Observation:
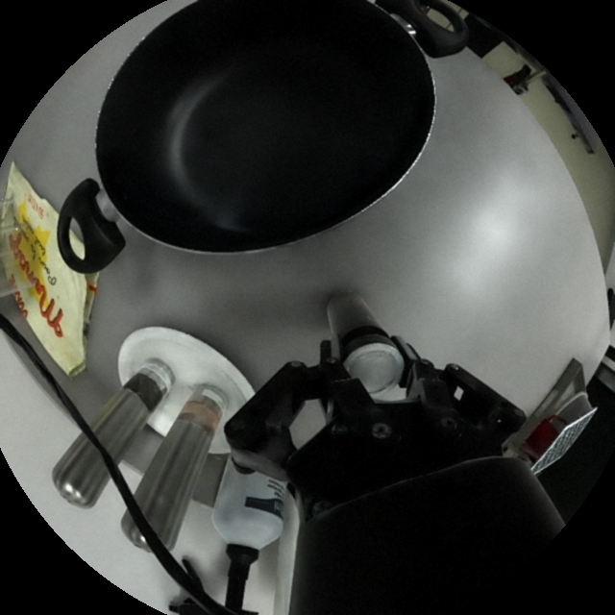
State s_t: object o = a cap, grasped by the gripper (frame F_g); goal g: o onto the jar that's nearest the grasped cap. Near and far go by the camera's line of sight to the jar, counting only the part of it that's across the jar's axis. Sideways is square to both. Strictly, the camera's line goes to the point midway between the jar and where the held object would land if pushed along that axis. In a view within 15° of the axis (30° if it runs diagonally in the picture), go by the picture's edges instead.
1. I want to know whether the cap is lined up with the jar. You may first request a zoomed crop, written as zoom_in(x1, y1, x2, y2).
zoom_in(310, 280, 420, 390)
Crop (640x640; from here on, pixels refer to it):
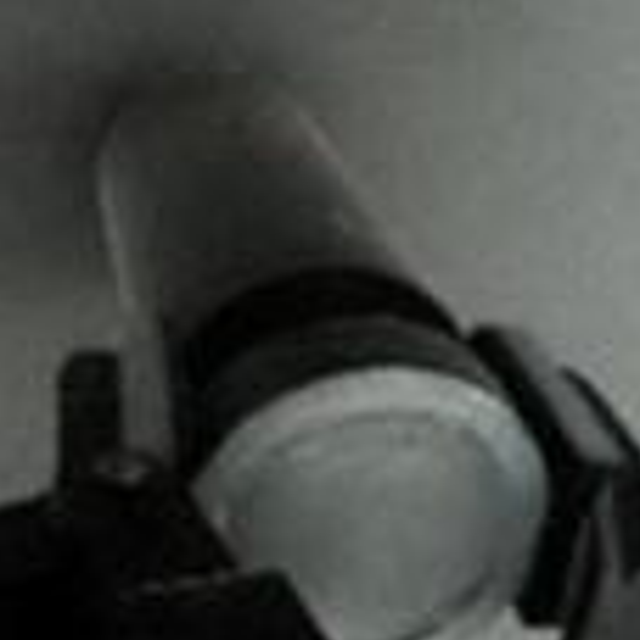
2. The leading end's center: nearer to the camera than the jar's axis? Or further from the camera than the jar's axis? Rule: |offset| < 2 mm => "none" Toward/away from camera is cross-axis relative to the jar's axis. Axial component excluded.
none
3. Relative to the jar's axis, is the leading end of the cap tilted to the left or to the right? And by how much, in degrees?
1.3 degrees right
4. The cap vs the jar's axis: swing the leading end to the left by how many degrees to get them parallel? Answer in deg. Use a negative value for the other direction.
1.3
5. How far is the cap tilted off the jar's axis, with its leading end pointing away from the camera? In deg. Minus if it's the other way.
0.9
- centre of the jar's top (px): (319, 417)
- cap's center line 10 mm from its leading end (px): (360, 528)
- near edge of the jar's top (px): (259, 281)
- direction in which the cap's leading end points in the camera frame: [0.03, -0.32, 0.95]
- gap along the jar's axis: 14.1 mm
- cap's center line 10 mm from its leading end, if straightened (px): (362, 528)
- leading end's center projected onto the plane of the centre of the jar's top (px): (315, 417)
